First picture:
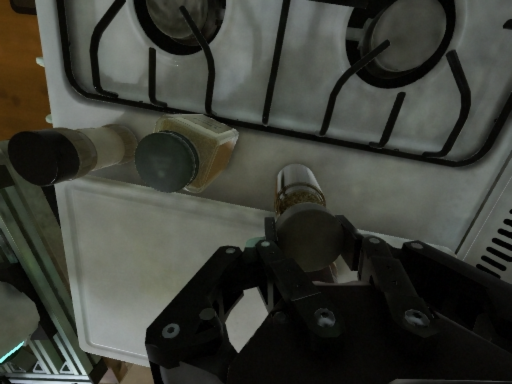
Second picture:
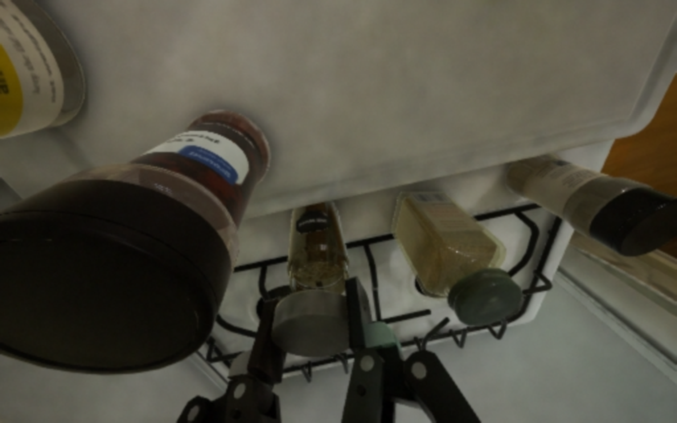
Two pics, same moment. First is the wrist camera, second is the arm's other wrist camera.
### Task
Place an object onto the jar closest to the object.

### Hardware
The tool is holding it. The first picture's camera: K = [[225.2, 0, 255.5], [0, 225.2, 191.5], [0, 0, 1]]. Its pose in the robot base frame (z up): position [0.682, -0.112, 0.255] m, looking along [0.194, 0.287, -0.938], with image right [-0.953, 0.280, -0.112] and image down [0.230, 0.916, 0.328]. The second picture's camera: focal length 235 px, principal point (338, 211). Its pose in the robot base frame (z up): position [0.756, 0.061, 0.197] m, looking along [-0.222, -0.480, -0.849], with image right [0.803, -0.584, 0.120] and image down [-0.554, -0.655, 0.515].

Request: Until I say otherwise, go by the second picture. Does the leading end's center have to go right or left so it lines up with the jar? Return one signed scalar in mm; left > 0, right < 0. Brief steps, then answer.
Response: Leading end at (316, 313), jar at (319, 282)
Gap along the axis ≈ 24.8 mm
Pushed straight on, it lands at (314, 279)
Its miss has a component of 4.8 px left
Scale that way ≈ 1.55 px/mm
Offset = 4.8 / 1.55 = 3.1 mm
=> -3.1
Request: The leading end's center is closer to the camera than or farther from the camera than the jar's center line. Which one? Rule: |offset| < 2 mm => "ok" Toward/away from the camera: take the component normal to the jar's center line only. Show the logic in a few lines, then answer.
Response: The second picture: leading end at (316, 313), jar at (319, 282)
The first picture: leading end at (305, 232), jar at (300, 212)
Let g be the gap along the axis, d the offset away from the second picture's camera, and s the offset to the right in the second picture
s ≈ -3.1 mm
In the second picture it looks 16.3 mm out along the axis: 0.74 g + 0.67 d + 0.01 s = 16.3
In the first picture it looks 14.2 mm out along the axis: 0.42 g - 0.76 d - 0.49 s = 14.2
Solving: g = 24.8 mm, d = -3.0 mm
=> closer
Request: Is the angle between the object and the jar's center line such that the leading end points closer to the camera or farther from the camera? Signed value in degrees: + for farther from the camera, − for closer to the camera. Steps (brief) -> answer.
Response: Leading end at (316, 313)
10 mm back along its center line: (315, 331)
If it were straight, that would be at (317, 330)
The difference has a component of 1.0 px farther from the camera
At about 1.14 px/mm, that's 1.0 / 1.14 = 0.9 mm
Its tail end leans asin(0.9 / 10) = 5° that way, so its leading end points closer to the camera
=> -5
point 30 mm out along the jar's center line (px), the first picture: (304, 231)
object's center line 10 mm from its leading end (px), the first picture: (308, 239)
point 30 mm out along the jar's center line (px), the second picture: (322, 325)
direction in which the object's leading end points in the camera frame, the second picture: [-0.04, -0.59, 0.81]
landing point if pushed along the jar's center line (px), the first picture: (302, 217)
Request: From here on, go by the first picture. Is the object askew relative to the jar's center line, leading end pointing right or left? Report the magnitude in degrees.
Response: left, 7°
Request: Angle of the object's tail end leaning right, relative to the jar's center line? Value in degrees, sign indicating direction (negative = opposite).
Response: 7
